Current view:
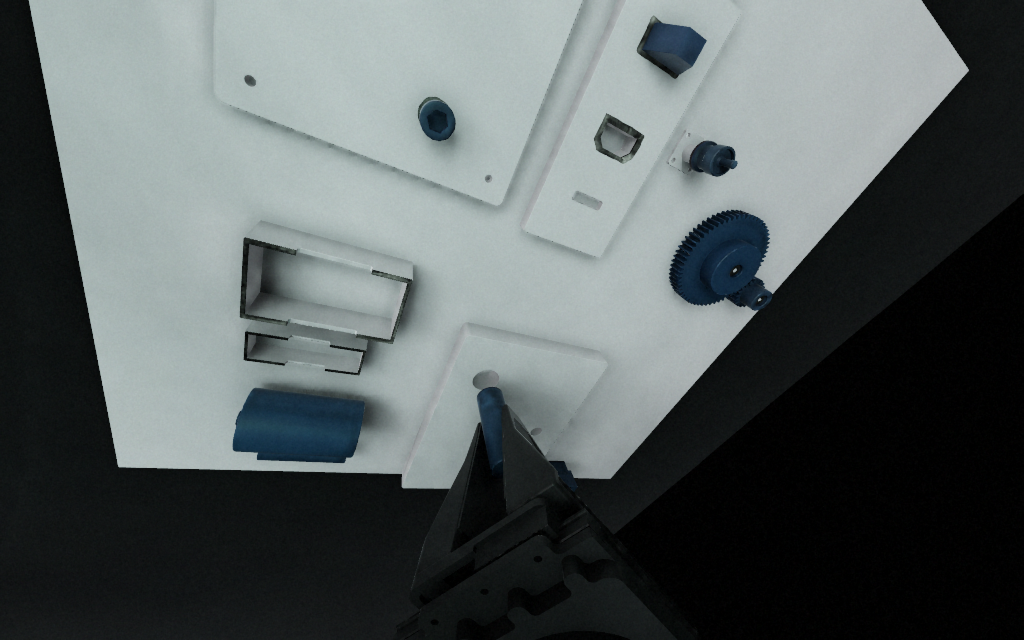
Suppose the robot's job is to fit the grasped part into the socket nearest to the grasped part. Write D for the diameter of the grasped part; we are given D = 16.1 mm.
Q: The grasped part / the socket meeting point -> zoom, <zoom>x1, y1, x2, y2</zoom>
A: <zoom>410, 340, 540, 470</zoom>
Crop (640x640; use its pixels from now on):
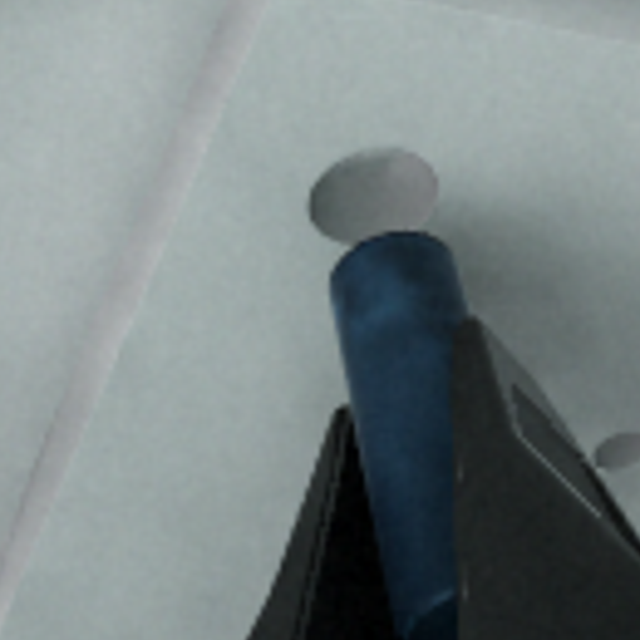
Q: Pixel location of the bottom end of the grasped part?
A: (392, 276)
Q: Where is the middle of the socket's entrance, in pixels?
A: (374, 198)
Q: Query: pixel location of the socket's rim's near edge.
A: (362, 152)
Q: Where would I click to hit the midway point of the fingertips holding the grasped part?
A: (442, 394)
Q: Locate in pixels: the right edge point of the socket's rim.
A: (438, 181)
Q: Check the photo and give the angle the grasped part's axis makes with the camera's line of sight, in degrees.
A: 46
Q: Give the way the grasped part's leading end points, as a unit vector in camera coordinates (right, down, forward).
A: [-0.23, -0.53, 0.82]
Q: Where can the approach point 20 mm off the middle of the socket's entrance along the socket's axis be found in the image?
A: (403, 314)
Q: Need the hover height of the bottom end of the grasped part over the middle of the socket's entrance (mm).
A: 15.1
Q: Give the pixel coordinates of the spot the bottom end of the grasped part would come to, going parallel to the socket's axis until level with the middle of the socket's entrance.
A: (371, 190)
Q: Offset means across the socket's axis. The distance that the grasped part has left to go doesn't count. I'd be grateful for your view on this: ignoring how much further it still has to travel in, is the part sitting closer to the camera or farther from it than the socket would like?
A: closer
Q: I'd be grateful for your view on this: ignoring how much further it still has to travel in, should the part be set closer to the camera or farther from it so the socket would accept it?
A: farther
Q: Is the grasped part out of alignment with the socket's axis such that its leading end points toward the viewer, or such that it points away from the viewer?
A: away
